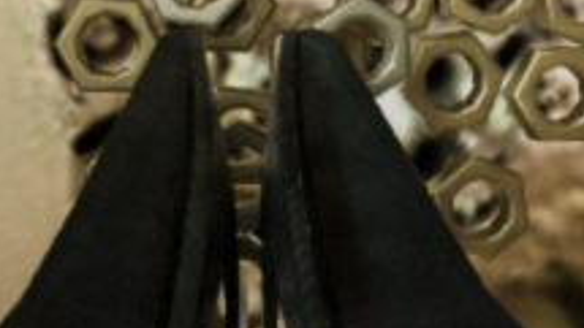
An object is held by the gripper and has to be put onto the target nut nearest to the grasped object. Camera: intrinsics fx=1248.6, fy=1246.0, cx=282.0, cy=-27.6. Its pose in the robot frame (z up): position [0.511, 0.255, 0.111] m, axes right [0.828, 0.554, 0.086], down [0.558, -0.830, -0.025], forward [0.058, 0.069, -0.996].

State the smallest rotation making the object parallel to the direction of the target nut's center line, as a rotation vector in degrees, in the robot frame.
[-2, 3, 0]
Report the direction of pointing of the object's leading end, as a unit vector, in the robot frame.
[0.05, 0.03, -1.00]
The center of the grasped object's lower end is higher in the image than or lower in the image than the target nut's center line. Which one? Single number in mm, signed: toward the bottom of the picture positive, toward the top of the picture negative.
+2.6
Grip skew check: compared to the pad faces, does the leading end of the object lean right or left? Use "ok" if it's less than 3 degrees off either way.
ok
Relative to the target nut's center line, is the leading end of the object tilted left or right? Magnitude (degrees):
3 degrees right
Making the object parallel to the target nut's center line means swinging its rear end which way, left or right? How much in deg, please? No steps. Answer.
3 degrees right
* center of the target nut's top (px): (241, 138)
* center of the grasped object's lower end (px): (241, 171)
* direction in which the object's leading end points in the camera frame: [-0.03, 0.03, 1.00]
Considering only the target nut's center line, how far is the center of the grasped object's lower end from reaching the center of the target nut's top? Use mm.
Can't tell exactly when looking along the axis: probably 0 to 3 mm. A side view would settle it.
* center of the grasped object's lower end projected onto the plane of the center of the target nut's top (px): (240, 169)
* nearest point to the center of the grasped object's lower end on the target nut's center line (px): (242, 140)
